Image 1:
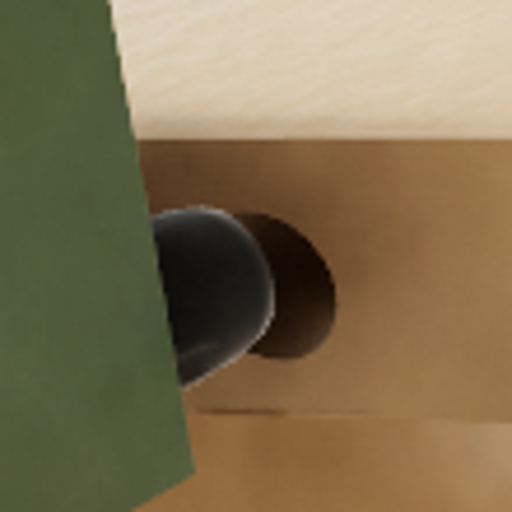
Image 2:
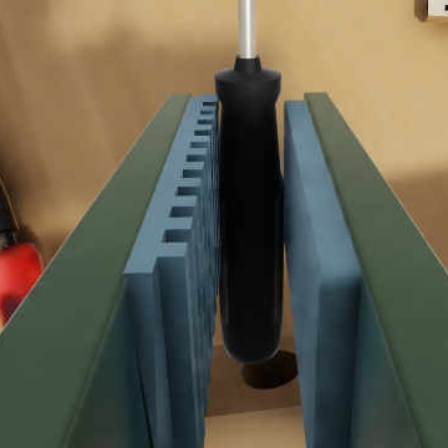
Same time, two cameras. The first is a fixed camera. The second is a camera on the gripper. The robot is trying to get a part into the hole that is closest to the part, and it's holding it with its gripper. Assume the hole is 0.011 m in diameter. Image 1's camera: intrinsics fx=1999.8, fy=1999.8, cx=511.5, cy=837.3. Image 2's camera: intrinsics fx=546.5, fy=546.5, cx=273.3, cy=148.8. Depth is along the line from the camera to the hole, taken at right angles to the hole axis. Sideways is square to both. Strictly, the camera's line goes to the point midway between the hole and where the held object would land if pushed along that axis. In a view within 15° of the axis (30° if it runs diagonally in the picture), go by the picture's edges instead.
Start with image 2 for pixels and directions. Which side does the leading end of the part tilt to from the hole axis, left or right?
Left
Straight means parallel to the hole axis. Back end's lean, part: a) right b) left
a
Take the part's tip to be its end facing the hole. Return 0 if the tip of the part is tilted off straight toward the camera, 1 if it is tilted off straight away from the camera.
1
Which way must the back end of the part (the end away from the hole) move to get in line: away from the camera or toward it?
Away from the camera
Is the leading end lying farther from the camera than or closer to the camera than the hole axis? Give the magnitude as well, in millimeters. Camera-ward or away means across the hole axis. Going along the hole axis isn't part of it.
Closer, 4.0 mm
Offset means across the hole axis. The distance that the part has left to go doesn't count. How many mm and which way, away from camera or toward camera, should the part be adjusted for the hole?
4.0 mm away from the camera.
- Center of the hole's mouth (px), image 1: (264, 288)
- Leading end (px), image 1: (227, 274)
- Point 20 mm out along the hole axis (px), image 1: (127, 429)
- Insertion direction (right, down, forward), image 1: [0.34, -0.63, 0.69]
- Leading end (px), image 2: (252, 348)
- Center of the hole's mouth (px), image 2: (271, 368)
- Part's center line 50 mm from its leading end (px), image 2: (247, 56)
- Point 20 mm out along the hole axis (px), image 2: (251, 267)
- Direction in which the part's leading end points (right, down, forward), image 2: [0.00, 0.93, 0.38]
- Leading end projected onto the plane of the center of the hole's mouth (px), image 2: (259, 385)
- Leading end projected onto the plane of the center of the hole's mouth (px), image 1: (274, 227)
